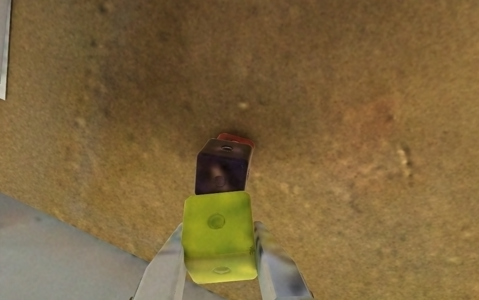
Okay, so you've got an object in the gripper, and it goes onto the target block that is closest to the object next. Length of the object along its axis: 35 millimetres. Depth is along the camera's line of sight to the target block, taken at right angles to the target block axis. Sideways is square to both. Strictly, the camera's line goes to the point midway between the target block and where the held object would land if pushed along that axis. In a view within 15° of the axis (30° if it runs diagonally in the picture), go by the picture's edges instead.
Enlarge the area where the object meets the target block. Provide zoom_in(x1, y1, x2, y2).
zoom_in(170, 110, 360, 300)
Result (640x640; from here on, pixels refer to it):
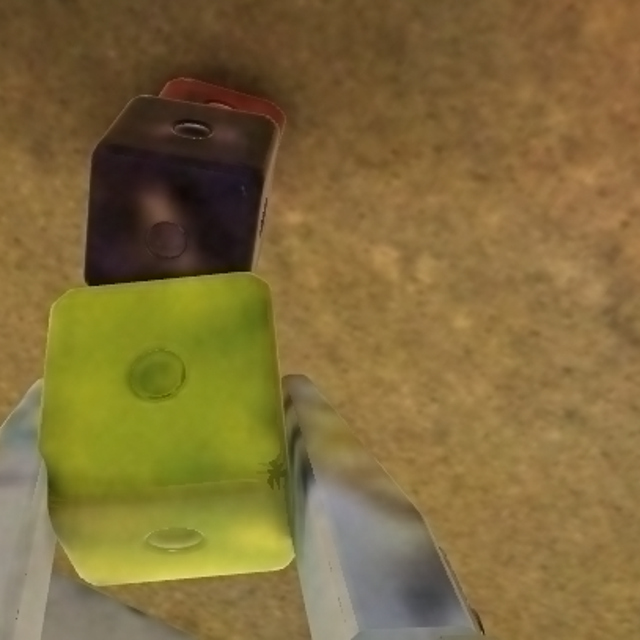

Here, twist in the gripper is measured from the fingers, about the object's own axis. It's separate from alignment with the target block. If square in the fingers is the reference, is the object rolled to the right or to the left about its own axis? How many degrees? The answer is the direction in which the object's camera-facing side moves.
9° left

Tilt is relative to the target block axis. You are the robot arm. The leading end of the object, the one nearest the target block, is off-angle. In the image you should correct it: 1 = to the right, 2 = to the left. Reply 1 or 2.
1
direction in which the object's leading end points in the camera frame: [-0.05, -0.72, 0.70]

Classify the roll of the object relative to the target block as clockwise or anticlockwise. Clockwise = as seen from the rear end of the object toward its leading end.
anticlockwise

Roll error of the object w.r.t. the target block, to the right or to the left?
left
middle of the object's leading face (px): (173, 332)
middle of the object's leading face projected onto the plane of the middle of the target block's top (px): (206, 244)
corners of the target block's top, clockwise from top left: (90, 151), (259, 180), (238, 326), (81, 296)
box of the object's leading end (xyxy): [51, 263, 278, 391]
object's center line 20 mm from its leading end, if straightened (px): (145, 406)

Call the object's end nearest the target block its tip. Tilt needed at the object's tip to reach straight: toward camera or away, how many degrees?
Away, 19°

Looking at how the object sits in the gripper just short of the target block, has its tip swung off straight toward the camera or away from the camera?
Its tip has swung 19° toward the camera.
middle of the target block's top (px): (166, 241)

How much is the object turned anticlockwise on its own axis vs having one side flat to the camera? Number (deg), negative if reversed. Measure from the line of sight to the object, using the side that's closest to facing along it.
8
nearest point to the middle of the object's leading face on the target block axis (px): (126, 327)
